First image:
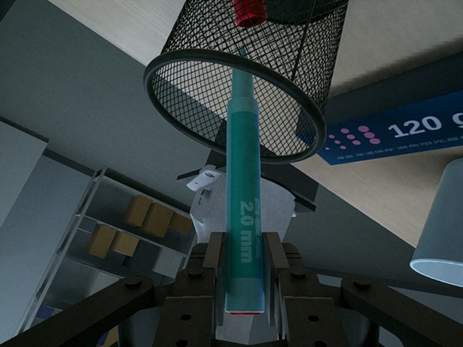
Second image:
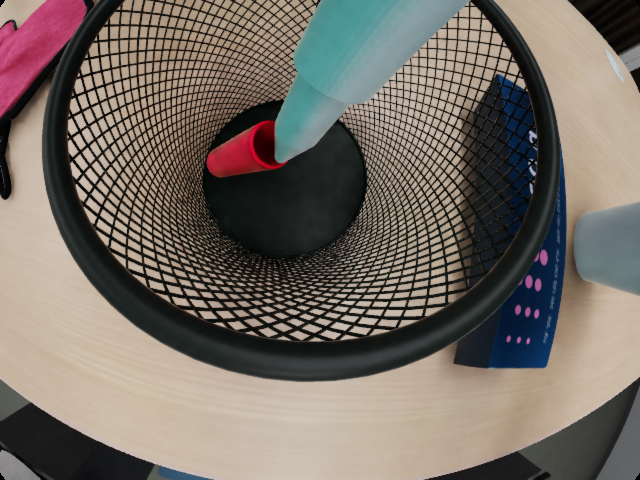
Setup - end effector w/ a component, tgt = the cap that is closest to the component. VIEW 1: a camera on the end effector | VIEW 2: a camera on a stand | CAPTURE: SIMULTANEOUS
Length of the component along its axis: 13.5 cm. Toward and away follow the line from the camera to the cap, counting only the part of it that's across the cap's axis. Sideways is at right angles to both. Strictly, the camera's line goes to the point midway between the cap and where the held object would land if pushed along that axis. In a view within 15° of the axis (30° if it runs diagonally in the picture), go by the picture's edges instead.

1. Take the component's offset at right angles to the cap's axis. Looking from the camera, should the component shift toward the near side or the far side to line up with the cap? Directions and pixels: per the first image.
Near side
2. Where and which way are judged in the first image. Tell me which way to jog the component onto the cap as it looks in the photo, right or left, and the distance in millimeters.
Right, 7.6 millimeters
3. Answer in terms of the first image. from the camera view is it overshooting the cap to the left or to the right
to the left
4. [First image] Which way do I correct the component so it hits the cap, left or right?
right
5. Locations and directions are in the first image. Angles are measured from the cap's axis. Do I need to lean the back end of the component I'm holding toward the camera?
No.
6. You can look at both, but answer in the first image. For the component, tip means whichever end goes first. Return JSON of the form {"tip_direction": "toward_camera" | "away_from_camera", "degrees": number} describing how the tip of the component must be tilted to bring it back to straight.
{"tip_direction": "toward_camera", "degrees": 25}
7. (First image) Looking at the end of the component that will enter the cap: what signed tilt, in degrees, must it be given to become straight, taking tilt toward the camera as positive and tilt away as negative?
25°
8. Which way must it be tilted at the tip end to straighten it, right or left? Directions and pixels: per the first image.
left
